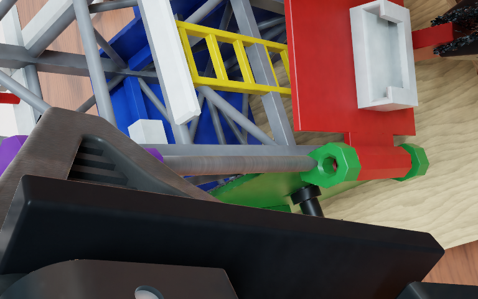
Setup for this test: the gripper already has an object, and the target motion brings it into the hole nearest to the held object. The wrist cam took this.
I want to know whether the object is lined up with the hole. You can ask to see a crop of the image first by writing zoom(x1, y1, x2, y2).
zoom(250, 120, 350, 220)
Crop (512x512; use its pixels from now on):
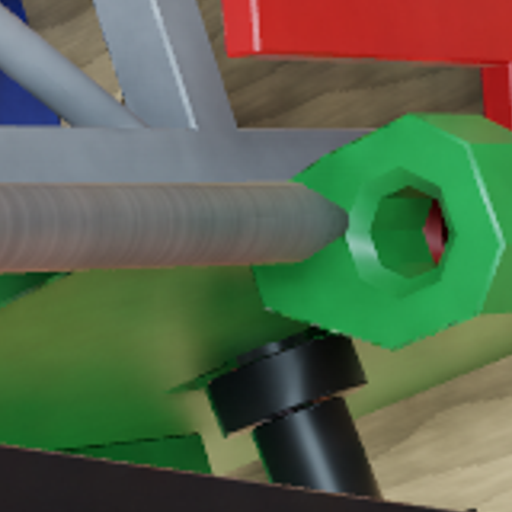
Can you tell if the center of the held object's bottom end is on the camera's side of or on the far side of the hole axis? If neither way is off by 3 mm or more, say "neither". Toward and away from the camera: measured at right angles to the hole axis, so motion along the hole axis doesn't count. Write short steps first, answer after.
Leading end at (339, 221), hole at (399, 232)
Gap along the axis ≈ 0.9 mm
Pushed straight in, it lands at (345, 221)
Its miss has a component of 53.4 px away from the camera
Scale that way ≈ 11.18 px/mm
Offset = 53.4 / 11.18 = 4.8 mm
Answer: Far side
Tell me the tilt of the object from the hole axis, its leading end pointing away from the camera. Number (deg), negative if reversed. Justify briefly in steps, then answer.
If it were straight, the object would be seen about 34° from end-on
It's seen about 35° from end-on
Its rear end leans 35 - 34 = 1° away from the camera, so its leading end points towards the camera
Answer: -1
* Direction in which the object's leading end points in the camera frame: [0.68, 0.01, 0.73]
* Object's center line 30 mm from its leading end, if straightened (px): (87, 229)
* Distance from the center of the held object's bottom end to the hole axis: 4.9 mm
